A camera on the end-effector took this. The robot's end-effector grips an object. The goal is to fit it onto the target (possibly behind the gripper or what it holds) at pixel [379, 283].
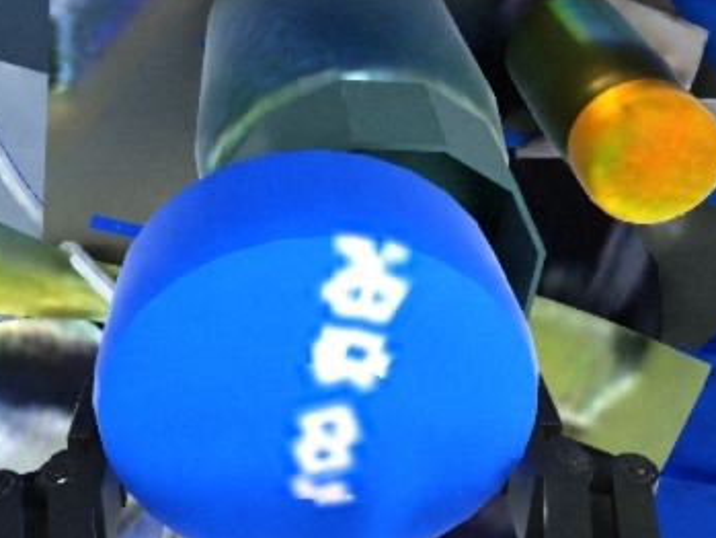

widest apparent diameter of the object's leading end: 388 px
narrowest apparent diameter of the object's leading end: 312 px
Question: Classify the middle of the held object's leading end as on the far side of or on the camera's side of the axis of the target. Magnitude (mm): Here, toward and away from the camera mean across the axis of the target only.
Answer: camera's side, 2.0 mm
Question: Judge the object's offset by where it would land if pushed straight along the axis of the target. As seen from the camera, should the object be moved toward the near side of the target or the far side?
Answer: far
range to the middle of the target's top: 18.1 cm
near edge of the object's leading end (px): (280, 148)
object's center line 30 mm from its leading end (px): (317, 437)
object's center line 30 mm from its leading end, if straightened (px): (322, 447)
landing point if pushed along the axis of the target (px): (306, 286)
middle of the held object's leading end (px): (310, 321)
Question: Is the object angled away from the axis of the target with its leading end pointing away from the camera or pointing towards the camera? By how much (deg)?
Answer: away, 5°
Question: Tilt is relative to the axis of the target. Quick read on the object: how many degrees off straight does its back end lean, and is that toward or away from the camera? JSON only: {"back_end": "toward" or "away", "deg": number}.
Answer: {"back_end": "toward", "deg": 5}
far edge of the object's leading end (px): (334, 463)
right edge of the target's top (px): (545, 258)
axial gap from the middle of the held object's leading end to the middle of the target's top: 10.1 mm
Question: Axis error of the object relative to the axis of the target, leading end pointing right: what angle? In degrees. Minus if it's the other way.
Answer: 1
